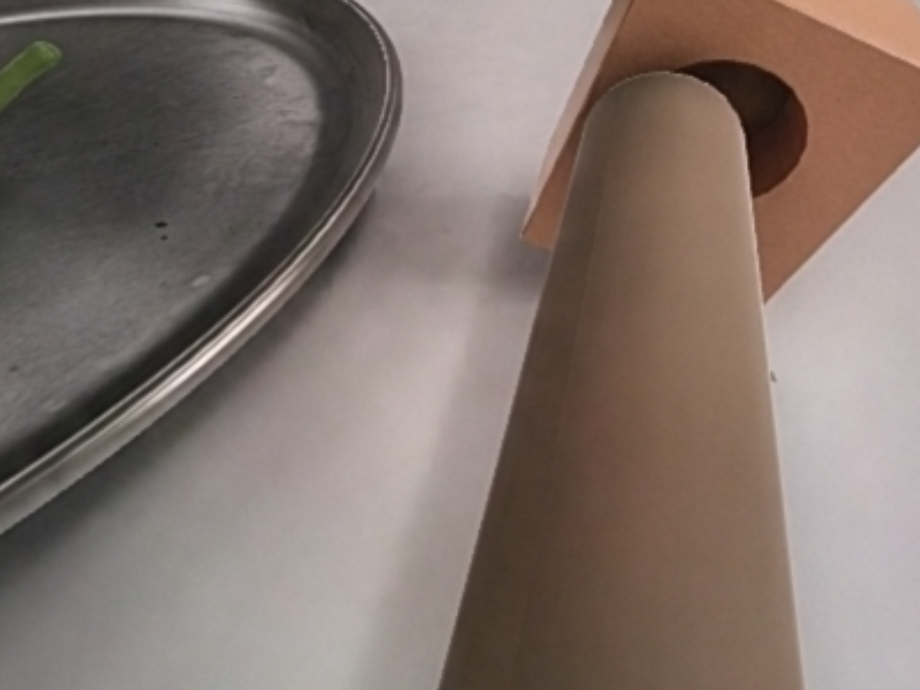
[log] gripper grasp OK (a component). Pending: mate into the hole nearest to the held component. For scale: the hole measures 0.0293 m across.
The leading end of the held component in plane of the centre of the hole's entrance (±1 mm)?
yes

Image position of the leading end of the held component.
[662, 135]

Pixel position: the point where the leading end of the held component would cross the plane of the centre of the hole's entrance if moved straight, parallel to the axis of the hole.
[662, 134]

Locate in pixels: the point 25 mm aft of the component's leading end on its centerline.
[654, 240]

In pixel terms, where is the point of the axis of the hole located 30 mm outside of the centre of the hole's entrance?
[723, 275]

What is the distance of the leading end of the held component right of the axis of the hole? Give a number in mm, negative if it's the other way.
-8.6

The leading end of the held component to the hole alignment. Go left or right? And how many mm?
8.6 mm right

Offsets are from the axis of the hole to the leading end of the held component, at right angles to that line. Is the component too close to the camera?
Yes.

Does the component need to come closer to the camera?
No.

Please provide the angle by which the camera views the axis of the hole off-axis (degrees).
35.3

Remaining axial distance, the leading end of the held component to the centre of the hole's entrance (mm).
0.5 mm

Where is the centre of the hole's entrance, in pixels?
[715, 140]

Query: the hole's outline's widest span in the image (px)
182

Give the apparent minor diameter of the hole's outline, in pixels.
146
